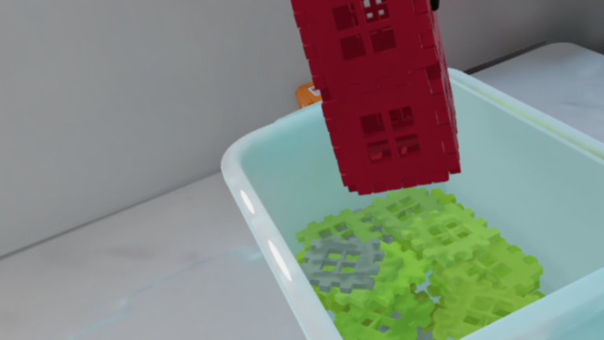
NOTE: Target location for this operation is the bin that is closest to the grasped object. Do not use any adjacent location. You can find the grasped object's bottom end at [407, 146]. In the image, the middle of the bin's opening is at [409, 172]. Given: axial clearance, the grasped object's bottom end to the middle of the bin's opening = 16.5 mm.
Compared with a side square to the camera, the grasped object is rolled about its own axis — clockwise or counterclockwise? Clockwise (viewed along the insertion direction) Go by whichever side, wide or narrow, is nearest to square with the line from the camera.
Clockwise

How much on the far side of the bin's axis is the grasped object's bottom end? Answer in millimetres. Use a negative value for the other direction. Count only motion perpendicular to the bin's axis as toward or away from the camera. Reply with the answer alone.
+0.1

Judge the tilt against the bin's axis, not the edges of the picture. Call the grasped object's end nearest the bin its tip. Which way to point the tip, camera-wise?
Away from the camera.

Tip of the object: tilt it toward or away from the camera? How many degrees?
Away, 10°

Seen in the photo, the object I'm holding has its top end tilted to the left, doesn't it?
Yes

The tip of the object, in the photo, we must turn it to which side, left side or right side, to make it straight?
left
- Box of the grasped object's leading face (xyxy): [346, 105, 462, 198]
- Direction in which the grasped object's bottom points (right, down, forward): [0.28, 0.89, 0.36]
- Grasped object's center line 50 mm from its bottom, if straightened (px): [391, 60]
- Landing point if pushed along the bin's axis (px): [411, 171]
